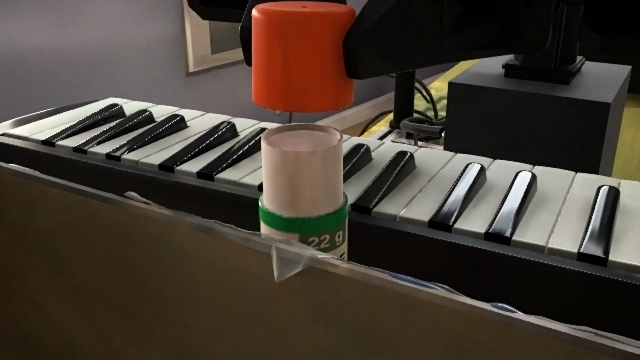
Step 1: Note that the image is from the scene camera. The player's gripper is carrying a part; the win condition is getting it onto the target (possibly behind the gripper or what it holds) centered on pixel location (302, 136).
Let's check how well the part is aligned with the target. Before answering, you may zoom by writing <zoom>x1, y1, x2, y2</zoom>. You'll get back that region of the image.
<zoom>170, 0, 450, 280</zoom>
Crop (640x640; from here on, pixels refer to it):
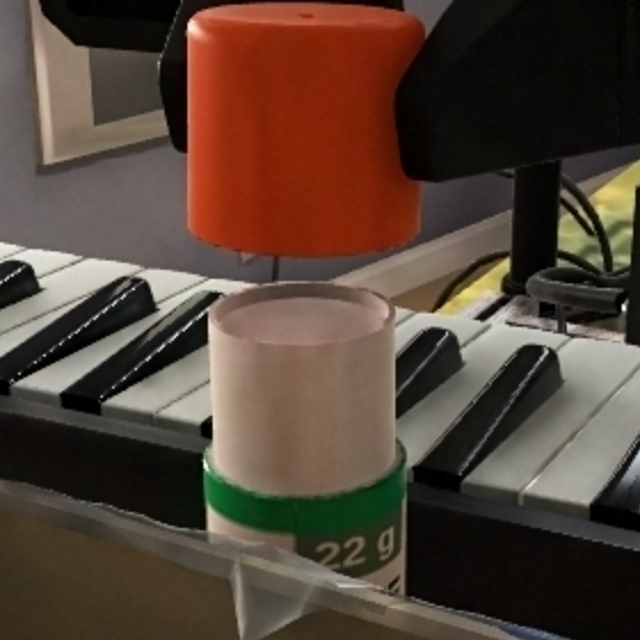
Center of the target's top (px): [301, 311]
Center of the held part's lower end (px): [304, 228]
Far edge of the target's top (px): [301, 280]
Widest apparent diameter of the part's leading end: 231 px
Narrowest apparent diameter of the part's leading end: 55 px
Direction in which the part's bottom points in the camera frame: [-0.02, 0.94, 0.35]
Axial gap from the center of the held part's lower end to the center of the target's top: 14 mm
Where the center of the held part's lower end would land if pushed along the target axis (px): [306, 342]
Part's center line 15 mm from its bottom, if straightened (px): [301, 94]
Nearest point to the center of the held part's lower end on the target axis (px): [299, 202]
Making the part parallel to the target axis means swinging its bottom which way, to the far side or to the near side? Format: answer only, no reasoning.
Far side
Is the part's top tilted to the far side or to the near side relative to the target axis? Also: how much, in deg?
Far side, 3 deg
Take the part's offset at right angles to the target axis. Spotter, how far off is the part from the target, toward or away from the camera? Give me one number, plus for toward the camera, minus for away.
+11 mm
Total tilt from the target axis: 3 deg
